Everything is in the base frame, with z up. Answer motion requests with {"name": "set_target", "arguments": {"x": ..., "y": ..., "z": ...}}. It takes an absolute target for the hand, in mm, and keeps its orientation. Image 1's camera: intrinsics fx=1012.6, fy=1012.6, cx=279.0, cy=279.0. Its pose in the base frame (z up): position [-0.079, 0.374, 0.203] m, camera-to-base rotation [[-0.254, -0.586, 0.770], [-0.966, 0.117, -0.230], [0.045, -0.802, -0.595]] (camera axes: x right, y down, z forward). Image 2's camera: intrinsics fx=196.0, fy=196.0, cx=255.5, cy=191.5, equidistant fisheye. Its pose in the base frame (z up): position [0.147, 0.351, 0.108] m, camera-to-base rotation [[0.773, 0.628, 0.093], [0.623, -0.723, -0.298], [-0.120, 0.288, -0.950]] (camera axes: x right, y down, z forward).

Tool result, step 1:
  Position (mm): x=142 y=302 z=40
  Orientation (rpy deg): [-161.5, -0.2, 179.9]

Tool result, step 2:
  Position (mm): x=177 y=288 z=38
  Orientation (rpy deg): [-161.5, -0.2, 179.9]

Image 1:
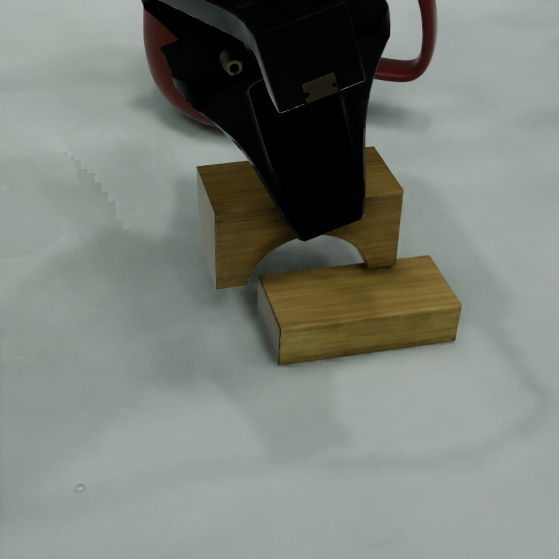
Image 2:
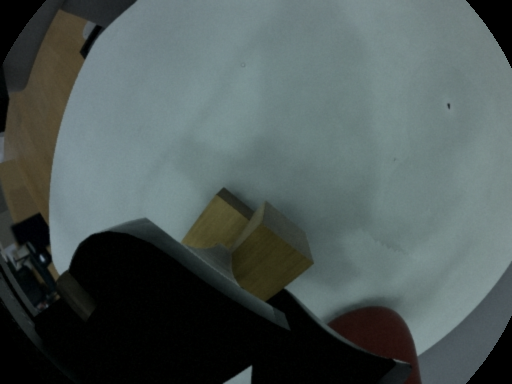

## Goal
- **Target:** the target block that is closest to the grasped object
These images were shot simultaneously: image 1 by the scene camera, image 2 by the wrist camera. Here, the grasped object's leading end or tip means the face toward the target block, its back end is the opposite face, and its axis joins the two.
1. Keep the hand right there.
{"name": "set_target", "arguments": {"x": 177, "y": 288, "z": 38}}
